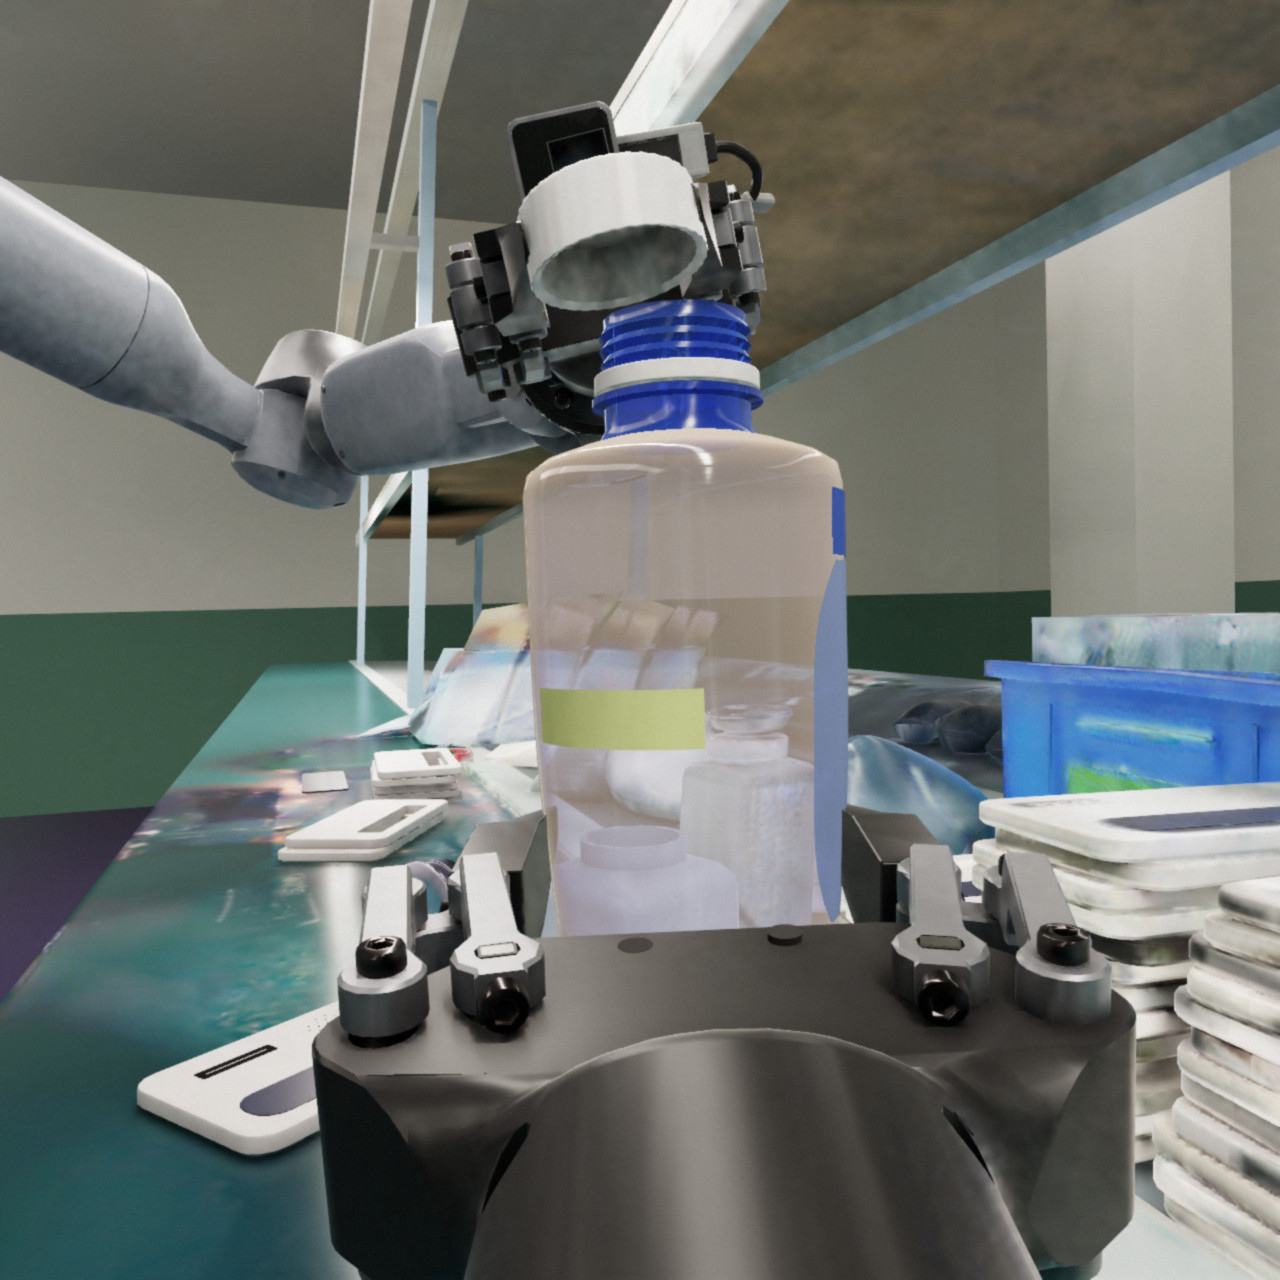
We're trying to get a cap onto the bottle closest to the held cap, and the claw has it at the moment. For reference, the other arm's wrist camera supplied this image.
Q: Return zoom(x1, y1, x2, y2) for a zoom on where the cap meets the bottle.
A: zoom(380, 50, 870, 540)
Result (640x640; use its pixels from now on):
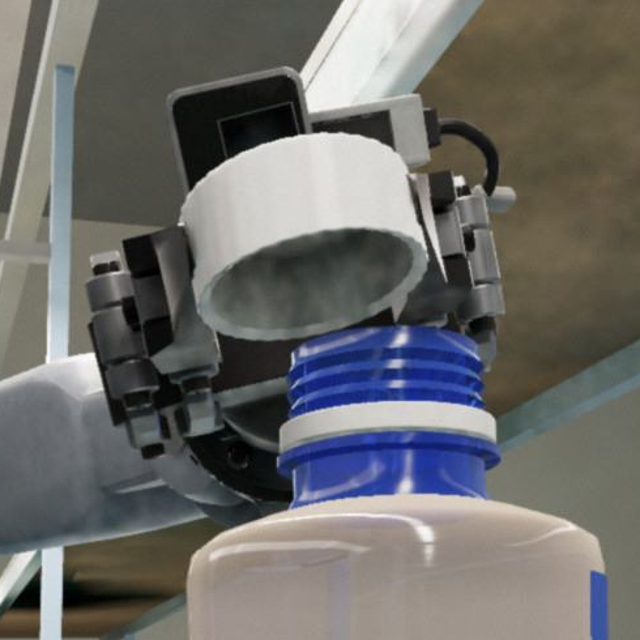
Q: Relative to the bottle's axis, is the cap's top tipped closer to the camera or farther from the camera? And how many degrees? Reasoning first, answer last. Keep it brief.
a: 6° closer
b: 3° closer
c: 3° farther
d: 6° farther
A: Lower end at [313, 288]
10 mm back along its center line: [300, 228]
If it were straight, that would be at [311, 224]
The difference has a component of 2.4 px farther from the camera
At about 2.41 px/mm, that's 2.4 / 2.41 = 1.0 mm
Its top leans asin(1.0 / 10) = 6° that way, so its lower end points closer to the camera
Answer: d
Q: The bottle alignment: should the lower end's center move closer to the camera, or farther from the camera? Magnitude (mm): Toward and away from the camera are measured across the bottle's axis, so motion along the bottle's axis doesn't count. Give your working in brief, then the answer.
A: Lower end at [313, 288], bottle at [384, 353]
Gap along the axis ≈ 8.5 mm
Pushed straight on, it lands at [315, 343]
Its miss has a component of 11.9 px closer to the camera
Scale that way ≈ 1.79 px/mm
Offset = 11.9 / 1.79 = 6.6 mm
Answer: farther, 6.6 mm
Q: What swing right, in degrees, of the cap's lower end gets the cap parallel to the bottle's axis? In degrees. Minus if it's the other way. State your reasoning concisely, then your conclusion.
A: Lower end at [313, 288]
10 mm back along its center line: [300, 228]
If it were straight, that would be at [311, 224]
The difference has a component of 12.1 px left
At about 6.4 px/mm, that's 12.1 / 6.4 = 1.9 mm
Its top leans asin(1.9 / 10) = 11° that way, so its lower end points right
Answer: -11
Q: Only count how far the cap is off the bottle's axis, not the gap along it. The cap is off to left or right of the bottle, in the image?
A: Left
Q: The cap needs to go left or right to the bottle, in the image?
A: Right
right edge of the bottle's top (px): [479, 350]
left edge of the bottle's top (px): [290, 356]
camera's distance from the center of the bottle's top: 22.9 cm
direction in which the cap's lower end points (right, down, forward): [0.21, 0.97, -0.08]
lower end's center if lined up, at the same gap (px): [383, 300]
